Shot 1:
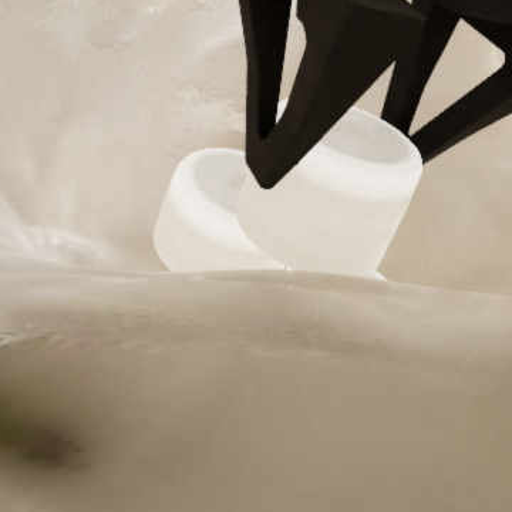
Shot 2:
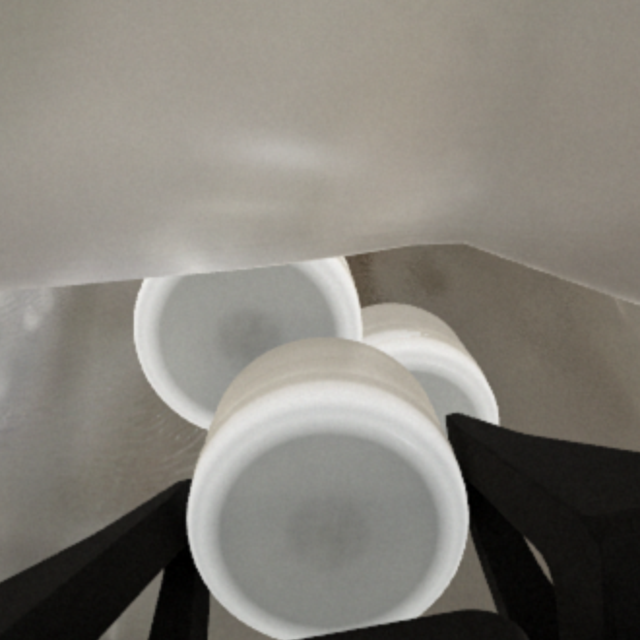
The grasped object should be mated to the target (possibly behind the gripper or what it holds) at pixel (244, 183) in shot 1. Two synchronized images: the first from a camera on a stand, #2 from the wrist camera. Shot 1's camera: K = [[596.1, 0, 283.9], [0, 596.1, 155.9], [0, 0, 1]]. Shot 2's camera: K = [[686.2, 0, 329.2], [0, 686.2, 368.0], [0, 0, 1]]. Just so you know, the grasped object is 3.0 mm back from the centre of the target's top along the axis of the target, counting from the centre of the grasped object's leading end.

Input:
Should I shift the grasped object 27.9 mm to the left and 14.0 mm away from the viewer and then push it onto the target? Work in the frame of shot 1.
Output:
No. Swing the grasped object's rear end 3° to the right and 3° toward the viewer, pivoting on its leading end. Then make that move, and push it straight on.
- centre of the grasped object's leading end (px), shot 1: (309, 228)
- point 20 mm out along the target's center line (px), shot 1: (262, 139)
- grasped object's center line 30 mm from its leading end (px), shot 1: (339, 155)
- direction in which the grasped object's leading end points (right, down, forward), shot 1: [-0.31, 0.85, 0.43]
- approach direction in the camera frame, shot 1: [-0.35, 0.81, 0.48]
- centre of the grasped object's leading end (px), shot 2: (324, 447)
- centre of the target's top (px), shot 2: (246, 340)
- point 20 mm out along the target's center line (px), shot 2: (239, 373)
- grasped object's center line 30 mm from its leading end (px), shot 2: (327, 509)
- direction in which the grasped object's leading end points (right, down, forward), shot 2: [-0.03, -0.29, 0.96]
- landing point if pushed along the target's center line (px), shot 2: (324, 441)
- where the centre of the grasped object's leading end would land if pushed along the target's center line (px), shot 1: (306, 234)
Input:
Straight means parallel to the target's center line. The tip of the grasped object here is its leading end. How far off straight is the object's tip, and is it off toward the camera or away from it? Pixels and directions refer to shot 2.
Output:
4°, away from the camera
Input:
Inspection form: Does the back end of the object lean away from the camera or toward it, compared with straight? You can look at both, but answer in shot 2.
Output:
The back end leans 4° toward the camera.
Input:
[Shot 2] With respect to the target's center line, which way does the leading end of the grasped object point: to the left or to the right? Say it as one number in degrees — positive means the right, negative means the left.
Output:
1
